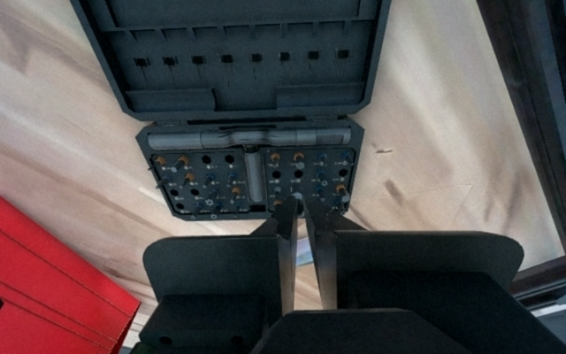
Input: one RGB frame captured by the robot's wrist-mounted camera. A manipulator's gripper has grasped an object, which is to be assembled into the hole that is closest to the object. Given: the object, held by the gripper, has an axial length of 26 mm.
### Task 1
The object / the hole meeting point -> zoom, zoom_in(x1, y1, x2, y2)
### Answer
zoom_in(240, 150, 340, 250)
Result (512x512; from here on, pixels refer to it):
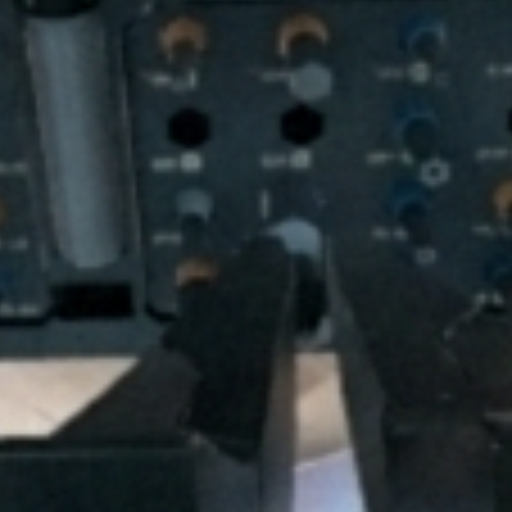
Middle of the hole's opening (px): (302, 125)
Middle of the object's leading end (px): (288, 191)
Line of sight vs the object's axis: 38.3°
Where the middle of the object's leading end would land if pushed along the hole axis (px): (278, 102)
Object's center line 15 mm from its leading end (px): (298, 269)
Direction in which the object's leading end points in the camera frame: [-0.02, -0.57, 0.82]
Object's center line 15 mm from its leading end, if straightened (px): (296, 262)
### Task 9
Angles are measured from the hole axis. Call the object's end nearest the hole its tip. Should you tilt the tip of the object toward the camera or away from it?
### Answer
away
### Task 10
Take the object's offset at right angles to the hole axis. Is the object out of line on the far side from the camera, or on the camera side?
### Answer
On the camera side, 4.6 mm.
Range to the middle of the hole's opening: 14.1 cm
